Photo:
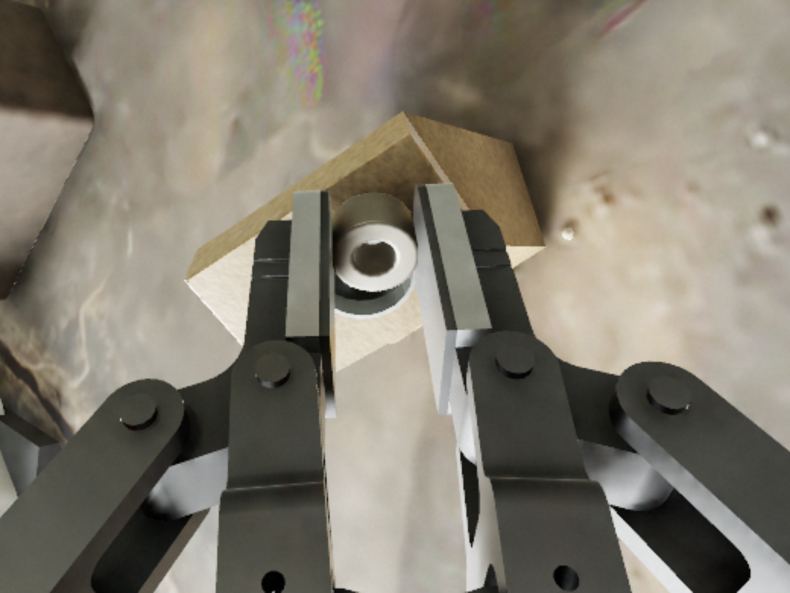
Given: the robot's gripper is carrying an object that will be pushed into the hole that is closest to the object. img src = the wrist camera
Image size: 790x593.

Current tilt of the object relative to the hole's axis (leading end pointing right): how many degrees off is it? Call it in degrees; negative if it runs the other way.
-1

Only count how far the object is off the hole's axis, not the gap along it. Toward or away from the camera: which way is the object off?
Toward the camera

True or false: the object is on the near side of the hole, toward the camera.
True

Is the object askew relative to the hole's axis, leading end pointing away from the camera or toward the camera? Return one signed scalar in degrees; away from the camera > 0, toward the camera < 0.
-10

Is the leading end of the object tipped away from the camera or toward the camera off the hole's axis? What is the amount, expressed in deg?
Toward, 10 deg
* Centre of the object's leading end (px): (371, 226)
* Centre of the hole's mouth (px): (362, 271)
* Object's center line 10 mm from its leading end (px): (374, 256)
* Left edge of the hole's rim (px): (311, 274)
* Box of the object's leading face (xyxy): [329, 191, 413, 260]
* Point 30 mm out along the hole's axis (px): (366, 352)
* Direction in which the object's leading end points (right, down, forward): [0.03, -0.59, 0.81]
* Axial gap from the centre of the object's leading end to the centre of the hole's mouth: 3 mm
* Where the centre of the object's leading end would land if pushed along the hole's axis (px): (371, 220)
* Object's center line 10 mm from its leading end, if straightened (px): (373, 248)
